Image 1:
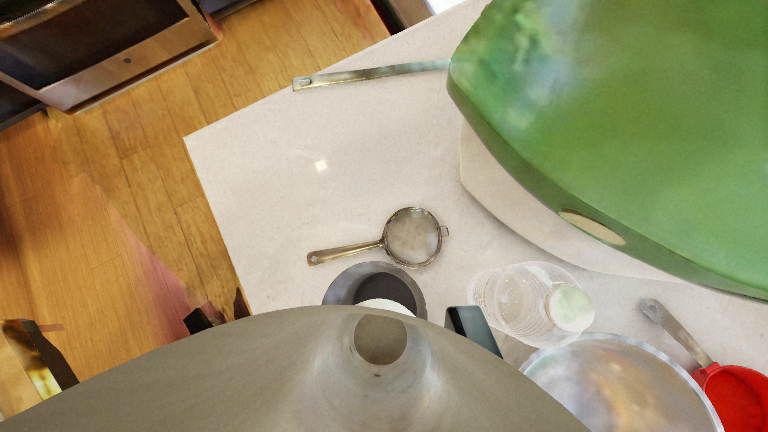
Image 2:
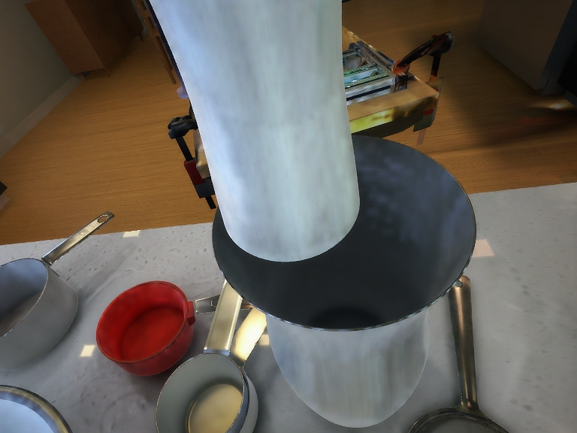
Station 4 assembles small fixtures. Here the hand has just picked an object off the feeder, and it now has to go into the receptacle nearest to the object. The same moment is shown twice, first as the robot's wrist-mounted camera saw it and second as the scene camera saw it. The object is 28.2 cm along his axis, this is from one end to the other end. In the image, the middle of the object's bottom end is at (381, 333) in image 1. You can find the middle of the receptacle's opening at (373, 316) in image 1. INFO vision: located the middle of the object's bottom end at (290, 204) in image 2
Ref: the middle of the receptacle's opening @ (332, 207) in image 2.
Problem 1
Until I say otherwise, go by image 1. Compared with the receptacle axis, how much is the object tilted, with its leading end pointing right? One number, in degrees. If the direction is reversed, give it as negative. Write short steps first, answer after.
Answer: Leading end at (381, 333)
50 mm back along its center line: (381, 337)
If it were straight, that would be at (375, 344)
The difference has a component of 5.9 px right
At about 1.74 px/mm, that's 5.9 / 1.74 = 3.4 mm
Its rear end leans asin(3.4 / 50) = 4° that way, so its leading end points left
=> -4

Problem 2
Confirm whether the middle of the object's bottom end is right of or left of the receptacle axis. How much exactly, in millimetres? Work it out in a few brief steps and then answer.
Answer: Leading end at (381, 333), receptacle at (373, 316)
Gap along the axis ≈ 3.8 mm
Pushed straight in, it lands at (381, 332)
Its miss has a component of 8.4 px right
Scale that way ≈ 1.37 px/mm
Offset = 8.4 / 1.37 = 6.1 mm
=> Right, 6.1 mm

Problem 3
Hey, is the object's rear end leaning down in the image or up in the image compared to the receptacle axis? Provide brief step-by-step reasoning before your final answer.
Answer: Leading end at (381, 333)
50 mm back along its center line: (381, 337)
If it were straight, that would be at (375, 344)
The difference has a component of 7.2 px up in the image
At about 1.84 px/mm, that's 7.2 / 1.84 = 3.9 mm
Its rear end leans asin(3.9 / 50) = 4° that way, so its leading end points down in the image
=> Up

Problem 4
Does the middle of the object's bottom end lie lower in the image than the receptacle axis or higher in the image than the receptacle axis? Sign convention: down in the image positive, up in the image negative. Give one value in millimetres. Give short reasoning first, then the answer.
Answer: Leading end at (381, 333), receptacle at (373, 316)
Gap along the axis ≈ 3.8 mm
Pushed straight in, it lands at (381, 332)
Its miss has a component of 16.3 px down in the image
Scale that way ≈ 1.43 px/mm
Offset = 16.3 / 1.43 = 11.4 mm
=> 11.4

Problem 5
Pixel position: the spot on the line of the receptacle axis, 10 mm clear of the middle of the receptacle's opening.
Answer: (372, 317)

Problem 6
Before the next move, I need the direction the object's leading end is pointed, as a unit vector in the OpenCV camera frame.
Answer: [-0.01, 0.28, 0.96]

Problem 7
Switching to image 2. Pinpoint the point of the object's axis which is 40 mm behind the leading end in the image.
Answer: (266, 87)

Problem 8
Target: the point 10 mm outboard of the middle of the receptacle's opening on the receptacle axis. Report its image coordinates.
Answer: (330, 184)

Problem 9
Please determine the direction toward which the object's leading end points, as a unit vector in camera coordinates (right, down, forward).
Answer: [0.13, 0.59, 0.79]

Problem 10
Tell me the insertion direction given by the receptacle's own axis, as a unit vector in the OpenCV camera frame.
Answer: [0.17, 0.66, 0.73]

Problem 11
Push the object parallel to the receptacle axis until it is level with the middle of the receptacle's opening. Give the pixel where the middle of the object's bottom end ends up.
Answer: (292, 212)

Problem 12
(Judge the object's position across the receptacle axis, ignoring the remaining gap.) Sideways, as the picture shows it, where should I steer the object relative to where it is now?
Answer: Further right

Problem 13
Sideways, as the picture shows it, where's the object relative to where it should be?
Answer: Too far left
